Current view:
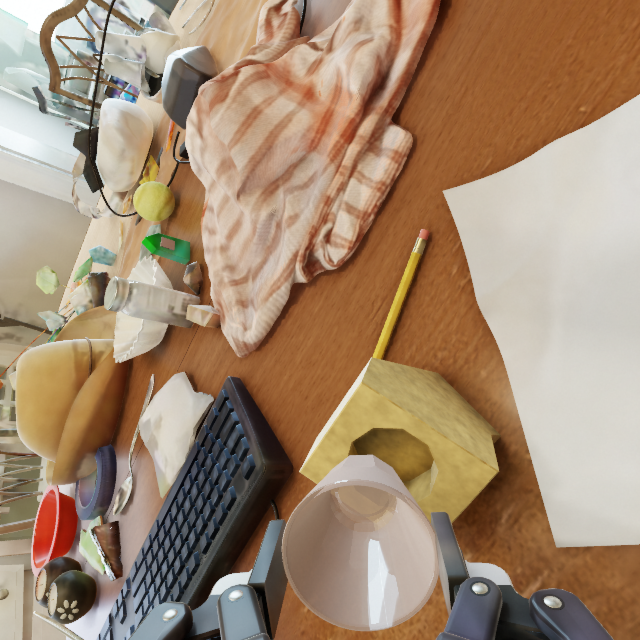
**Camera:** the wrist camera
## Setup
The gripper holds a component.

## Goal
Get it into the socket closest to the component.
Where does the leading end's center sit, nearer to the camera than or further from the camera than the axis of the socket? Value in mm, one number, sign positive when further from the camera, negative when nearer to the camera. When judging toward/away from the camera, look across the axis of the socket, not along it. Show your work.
Leading end at (363, 487), socket at (390, 468)
Gap along the axis ≈ 16.1 mm
Pushed straight in, it lands at (368, 469)
Its miss has a component of 7.0 px further from the camera
Scale that way ≈ 1.66 px/mm
Offset = 7.0 / 1.66 = 4.2 mm
So: 4.2
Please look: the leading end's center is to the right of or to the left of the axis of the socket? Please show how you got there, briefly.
Leading end at (363, 487), socket at (390, 468)
Gap along the axis ≈ 16.1 mm
Pushed straight in, it lands at (368, 469)
Its miss has a component of 21.4 px to the left
Scale that way ≈ 1.95 px/mm
Offset = 21.4 / 1.95 = 11.0 mm
So: Left
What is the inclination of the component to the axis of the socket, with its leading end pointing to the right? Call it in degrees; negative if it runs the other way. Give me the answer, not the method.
-5
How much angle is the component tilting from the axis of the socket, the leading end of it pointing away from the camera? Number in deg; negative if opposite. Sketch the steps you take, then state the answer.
If it were straight, the component would be seen about 36° from end-on
It's seen about 25° from end-on
Its tail end leans 36 - 25 = 11° nearer to the camera, so its leading end points further from the camera
So: 11
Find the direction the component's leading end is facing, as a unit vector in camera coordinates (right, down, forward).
[0.12, -0.08, 0.99]
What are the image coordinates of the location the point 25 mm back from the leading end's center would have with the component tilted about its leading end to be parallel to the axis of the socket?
(355, 521)
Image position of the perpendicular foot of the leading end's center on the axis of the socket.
(387, 486)
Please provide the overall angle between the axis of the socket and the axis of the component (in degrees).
12
